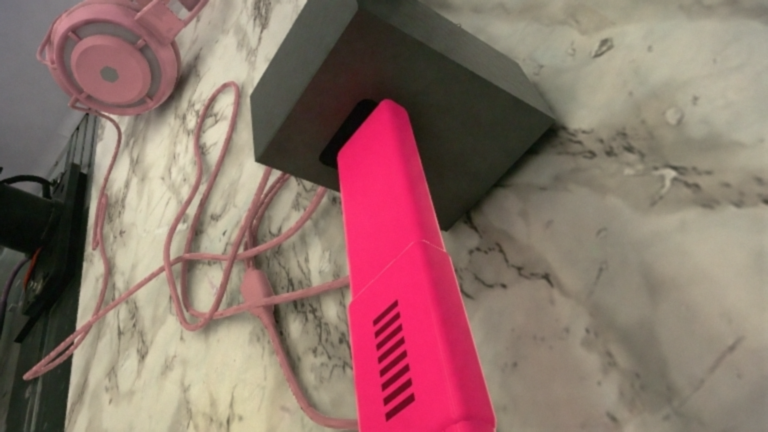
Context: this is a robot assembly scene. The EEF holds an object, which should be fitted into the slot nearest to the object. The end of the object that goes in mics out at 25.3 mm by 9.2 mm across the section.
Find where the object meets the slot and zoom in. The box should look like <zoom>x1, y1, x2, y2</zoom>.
<zoom>180, 0, 610, 430</zoom>
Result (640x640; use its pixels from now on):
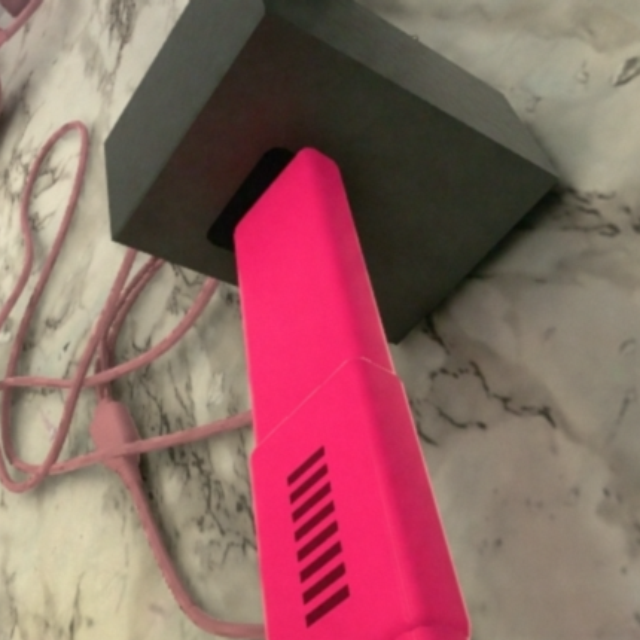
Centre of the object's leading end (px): [283, 194]
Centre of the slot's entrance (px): [257, 202]
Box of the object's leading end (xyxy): [231, 139, 338, 245]
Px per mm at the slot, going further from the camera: 3.9
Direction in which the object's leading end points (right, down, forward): [-0.12, -0.66, 0.74]
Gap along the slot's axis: 3.6 mm
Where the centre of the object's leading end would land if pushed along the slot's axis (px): [280, 184]
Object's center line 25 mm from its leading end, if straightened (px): [309, 279]

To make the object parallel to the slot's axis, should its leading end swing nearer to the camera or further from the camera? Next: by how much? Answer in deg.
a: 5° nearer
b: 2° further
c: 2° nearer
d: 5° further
a

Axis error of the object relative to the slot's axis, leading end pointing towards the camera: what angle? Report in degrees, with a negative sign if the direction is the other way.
-5

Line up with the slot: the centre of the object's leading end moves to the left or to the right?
Left

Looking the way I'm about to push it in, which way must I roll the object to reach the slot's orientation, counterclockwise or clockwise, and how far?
Counterclockwise, 4°.

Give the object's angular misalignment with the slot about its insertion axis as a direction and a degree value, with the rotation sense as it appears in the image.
clockwise 4 deg

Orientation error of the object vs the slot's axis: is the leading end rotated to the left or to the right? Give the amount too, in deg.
4° right

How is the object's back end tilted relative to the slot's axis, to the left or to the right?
Left

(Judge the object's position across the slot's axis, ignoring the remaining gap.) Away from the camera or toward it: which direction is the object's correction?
Away from the camera.

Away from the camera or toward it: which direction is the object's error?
Toward the camera.
